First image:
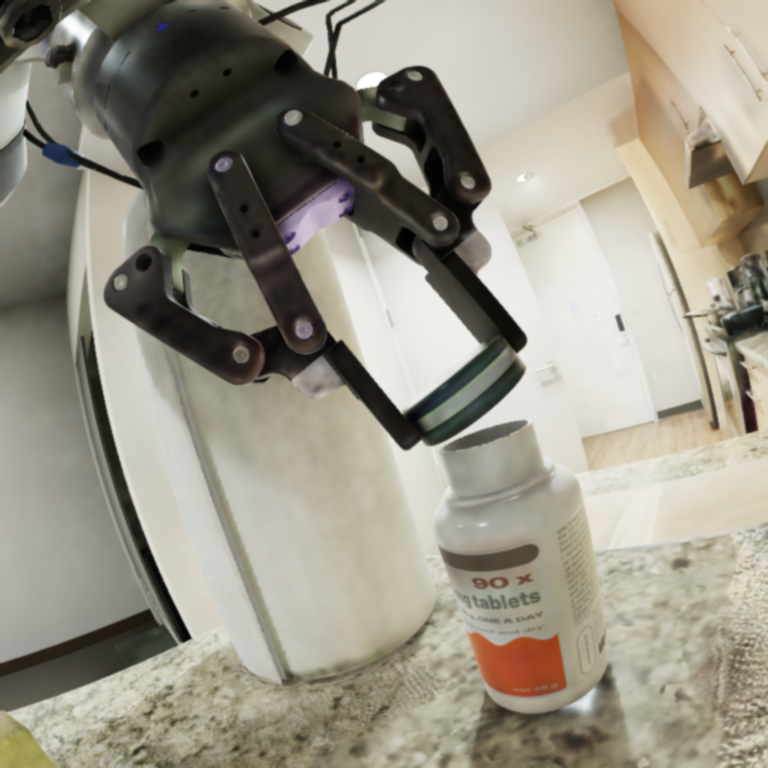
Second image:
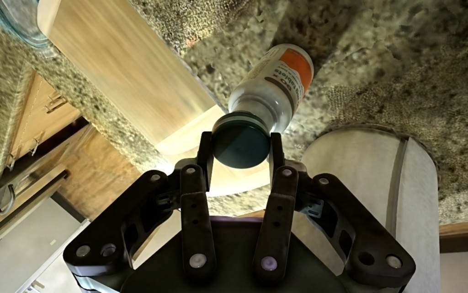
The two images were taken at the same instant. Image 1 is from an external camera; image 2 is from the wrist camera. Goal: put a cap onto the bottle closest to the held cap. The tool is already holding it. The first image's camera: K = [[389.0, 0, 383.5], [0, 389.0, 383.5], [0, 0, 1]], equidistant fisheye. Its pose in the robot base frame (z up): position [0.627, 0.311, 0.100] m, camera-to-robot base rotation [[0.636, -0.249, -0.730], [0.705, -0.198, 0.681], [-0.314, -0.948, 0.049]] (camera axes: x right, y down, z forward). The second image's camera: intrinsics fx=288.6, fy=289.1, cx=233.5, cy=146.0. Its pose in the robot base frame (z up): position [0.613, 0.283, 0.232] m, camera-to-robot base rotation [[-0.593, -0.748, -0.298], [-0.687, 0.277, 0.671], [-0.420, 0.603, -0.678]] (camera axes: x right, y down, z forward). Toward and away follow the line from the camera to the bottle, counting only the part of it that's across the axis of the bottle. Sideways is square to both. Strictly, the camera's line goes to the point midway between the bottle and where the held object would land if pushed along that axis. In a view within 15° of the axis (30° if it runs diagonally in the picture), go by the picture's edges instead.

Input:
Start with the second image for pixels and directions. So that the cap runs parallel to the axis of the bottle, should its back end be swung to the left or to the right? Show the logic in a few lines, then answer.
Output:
Leading end at (240, 135)
10 mm back along its center line: (239, 145)
If it were straight, that would be at (234, 144)
The difference has a component of 4.7 px to the right
At about 1.5 px/mm, that's 4.7 / 1.5 = 3.1 mm
Its back end leans asin(3.1 / 10) = 18° that way, so its leading end points to the left
Final answer: left
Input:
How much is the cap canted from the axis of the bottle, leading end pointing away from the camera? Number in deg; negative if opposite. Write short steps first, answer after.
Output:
Leading end at (240, 135)
10 mm back along its center line: (239, 145)
If it were straight, that would be at (234, 144)
The difference has a component of 1.7 px nearer to the camera
At about 1.03 px/mm, that's 1.7 / 1.03 = 1.7 mm
Its back end leans asin(1.7 / 10) = 10° that way, so its leading end points further from the camera
Final answer: 10
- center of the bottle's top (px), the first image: (485, 435)
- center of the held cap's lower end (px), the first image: (476, 405)
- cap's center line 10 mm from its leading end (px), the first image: (456, 381)
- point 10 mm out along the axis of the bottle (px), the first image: (475, 405)
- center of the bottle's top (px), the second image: (245, 129)
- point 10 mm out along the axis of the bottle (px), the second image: (240, 137)
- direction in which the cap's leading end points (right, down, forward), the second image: [0.07, -0.65, 0.75]
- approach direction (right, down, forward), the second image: [0.42, -0.60, 0.68]
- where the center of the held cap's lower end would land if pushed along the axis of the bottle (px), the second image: (246, 127)
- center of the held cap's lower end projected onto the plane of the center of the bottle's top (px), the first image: (485, 436)
